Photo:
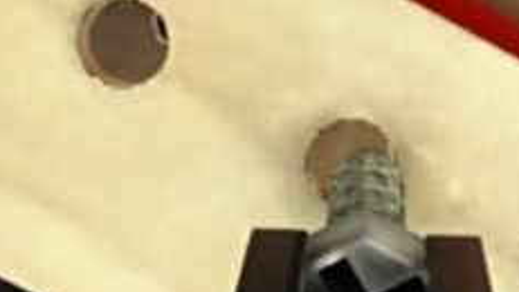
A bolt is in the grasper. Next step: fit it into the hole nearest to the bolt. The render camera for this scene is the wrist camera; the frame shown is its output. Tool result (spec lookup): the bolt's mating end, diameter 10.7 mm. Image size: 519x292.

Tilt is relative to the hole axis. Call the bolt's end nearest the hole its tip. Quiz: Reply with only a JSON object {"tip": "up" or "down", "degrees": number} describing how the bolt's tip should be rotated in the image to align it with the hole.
{"tip": "down", "degrees": 11}
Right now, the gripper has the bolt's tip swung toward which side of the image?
Right
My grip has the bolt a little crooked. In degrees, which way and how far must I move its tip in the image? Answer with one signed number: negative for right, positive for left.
4°
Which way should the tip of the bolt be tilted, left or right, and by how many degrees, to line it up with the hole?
Left, 4 degrees
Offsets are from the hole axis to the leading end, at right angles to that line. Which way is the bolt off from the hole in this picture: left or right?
right
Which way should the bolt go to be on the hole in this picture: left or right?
left
